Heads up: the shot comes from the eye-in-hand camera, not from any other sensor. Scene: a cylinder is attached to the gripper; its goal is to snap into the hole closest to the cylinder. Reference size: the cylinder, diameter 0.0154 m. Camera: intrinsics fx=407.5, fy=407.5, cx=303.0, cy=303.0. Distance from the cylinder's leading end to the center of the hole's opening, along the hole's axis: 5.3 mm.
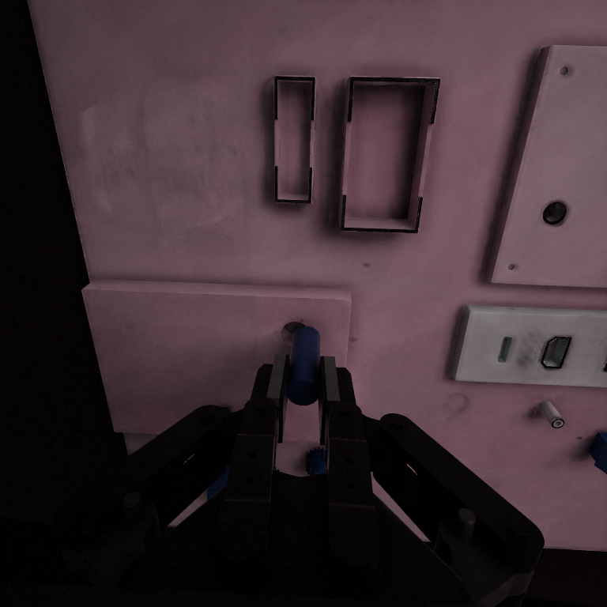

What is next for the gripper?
Move the cylinder 6.6 mm left and 1.8 mm farther from the camera. Then slide it straight in.

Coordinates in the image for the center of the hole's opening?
(295, 334)

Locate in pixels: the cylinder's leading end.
(306, 337)

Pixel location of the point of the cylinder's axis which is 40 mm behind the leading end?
(303, 381)

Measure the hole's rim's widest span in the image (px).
28 px

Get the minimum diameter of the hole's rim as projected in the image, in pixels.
24 px

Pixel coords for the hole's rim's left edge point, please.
(280, 333)

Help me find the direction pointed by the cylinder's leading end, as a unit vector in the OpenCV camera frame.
[0.04, -0.43, 0.90]

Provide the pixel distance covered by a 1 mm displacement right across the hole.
1.8

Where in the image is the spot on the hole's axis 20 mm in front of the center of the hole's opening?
(292, 353)

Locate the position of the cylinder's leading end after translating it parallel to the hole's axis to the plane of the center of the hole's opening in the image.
(307, 332)
